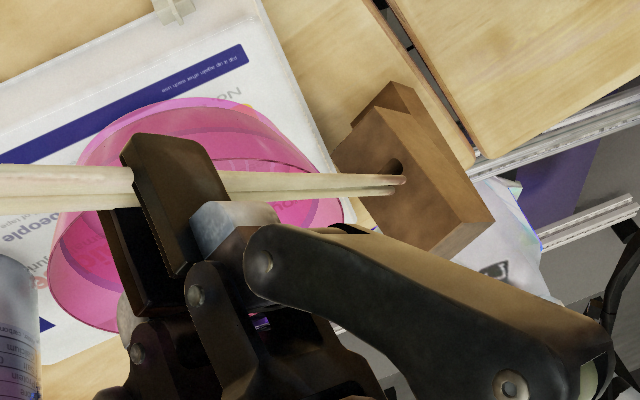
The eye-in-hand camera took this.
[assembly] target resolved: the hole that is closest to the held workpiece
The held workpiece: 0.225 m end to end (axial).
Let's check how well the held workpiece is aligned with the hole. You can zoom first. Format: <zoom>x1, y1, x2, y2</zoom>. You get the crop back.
<zoom>340, 90, 480, 230</zoom>
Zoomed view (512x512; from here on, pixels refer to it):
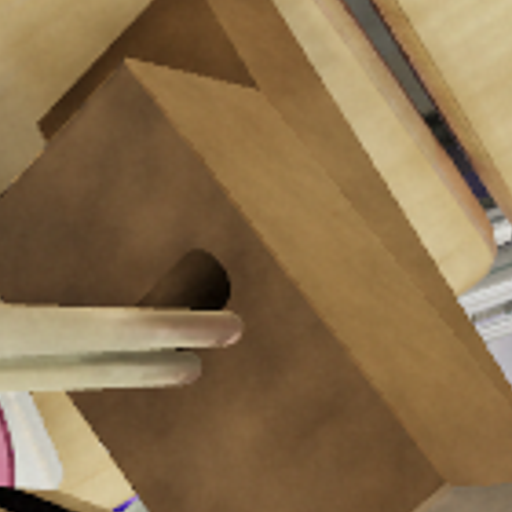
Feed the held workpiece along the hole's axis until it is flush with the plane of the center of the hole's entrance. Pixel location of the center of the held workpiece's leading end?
(241, 349)
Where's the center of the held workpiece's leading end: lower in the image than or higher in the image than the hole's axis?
lower
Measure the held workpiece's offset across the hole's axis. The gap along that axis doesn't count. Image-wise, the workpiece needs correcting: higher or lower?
Higher
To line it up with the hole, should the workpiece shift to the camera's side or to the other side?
the other side
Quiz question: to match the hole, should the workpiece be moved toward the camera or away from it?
Away from it
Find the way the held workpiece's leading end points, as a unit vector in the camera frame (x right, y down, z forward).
[0.58, -0.02, 0.82]
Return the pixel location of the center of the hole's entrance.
(178, 306)
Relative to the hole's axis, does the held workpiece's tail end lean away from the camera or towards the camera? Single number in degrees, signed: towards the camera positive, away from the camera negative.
+3
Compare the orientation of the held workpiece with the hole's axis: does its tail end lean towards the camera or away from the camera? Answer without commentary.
towards
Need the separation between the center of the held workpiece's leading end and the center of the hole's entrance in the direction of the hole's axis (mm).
6.9
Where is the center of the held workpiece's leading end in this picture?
(211, 348)
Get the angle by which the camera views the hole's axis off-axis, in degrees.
31
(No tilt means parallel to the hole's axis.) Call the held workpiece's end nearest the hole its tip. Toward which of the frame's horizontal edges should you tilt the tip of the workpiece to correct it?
Toward the bottom edge
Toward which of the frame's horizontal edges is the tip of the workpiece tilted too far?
Toward the top edge
